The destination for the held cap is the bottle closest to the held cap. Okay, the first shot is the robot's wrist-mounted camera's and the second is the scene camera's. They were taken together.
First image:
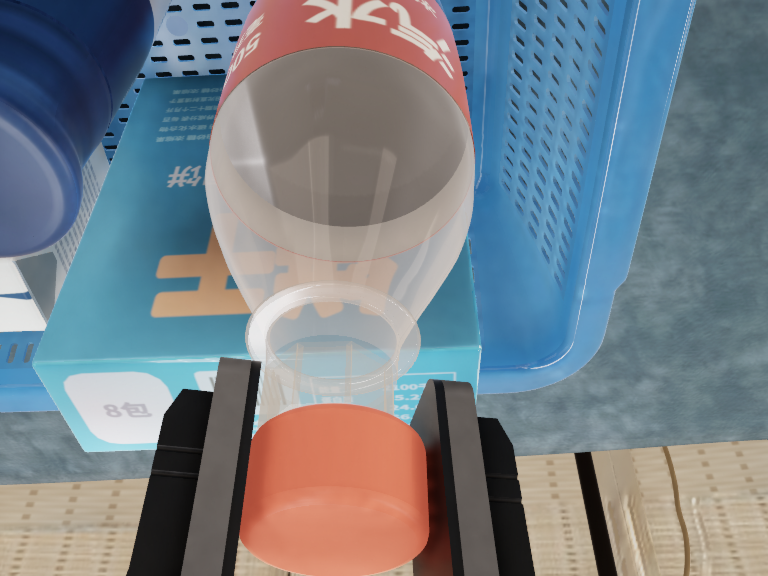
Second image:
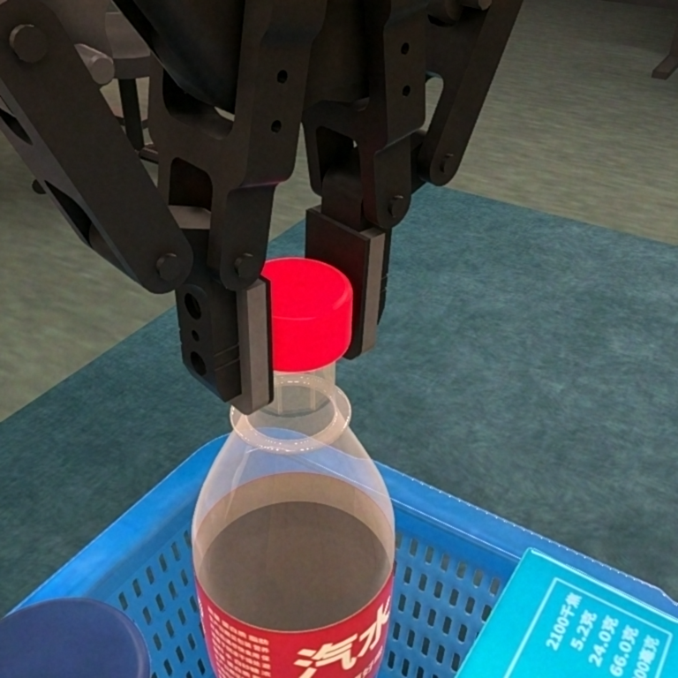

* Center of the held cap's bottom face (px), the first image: (338, 448)
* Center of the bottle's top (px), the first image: (327, 442)
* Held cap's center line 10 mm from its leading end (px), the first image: (335, 503)
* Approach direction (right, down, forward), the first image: [0.00, -0.72, 0.69]
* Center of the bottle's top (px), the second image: (288, 347)
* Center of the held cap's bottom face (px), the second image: (293, 340)
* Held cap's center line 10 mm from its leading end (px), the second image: (293, 307)
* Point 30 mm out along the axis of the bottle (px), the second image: (285, 243)
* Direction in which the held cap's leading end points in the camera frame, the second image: [-0.02, 0.81, 0.59]
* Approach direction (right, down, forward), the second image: [-0.01, 0.82, 0.57]
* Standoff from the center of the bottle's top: 1.2 mm
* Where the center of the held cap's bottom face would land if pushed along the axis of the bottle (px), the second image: (293, 343)
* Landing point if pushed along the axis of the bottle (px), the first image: (338, 442)
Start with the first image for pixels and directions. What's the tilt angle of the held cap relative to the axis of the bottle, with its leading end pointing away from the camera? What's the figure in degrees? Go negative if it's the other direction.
-1
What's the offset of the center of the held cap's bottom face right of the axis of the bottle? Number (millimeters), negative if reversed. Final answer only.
1.9
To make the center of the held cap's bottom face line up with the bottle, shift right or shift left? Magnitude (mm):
1.9 mm left
